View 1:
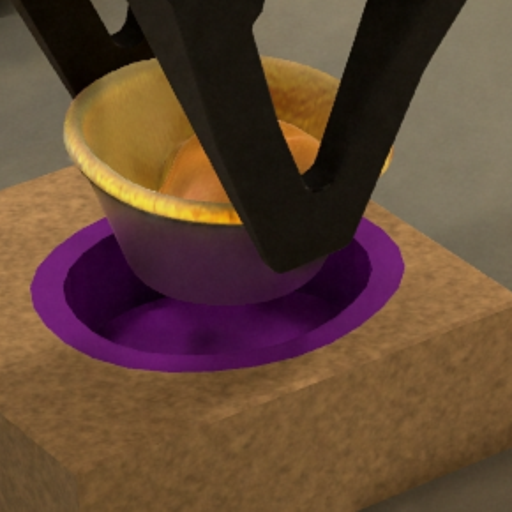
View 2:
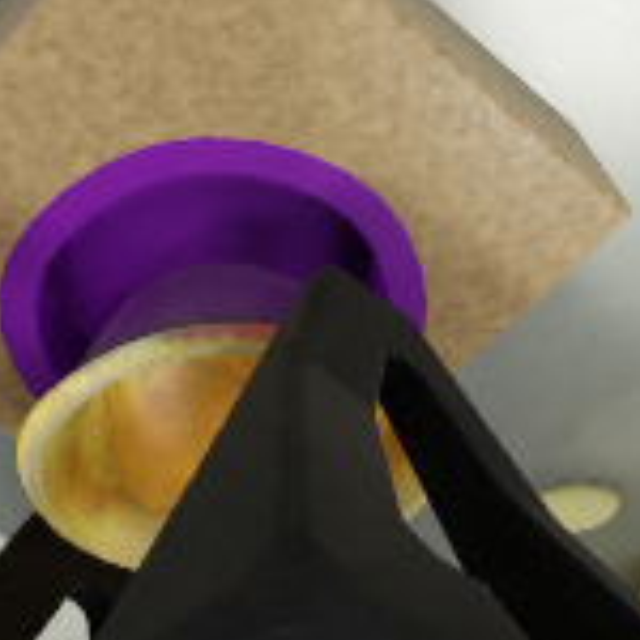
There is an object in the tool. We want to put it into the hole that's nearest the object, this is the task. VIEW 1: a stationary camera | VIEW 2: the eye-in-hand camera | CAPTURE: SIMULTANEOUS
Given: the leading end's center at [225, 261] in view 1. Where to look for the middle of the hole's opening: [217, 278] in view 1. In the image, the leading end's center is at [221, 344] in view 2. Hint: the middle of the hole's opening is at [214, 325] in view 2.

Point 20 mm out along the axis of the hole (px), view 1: [209, 168]
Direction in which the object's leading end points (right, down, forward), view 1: [-0.05, 0.88, 0.46]
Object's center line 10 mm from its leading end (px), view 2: [226, 397]
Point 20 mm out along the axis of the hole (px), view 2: [223, 422]
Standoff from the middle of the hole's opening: 3 mm
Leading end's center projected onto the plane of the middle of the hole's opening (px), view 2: [220, 331]
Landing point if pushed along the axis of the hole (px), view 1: [226, 276]

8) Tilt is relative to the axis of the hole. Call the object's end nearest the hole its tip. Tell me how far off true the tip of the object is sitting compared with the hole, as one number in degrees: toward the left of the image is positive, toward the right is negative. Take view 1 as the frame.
5.2°

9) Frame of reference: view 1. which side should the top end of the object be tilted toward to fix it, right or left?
left

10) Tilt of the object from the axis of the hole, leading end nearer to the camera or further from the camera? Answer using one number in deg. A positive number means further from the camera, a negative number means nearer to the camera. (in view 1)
1.5
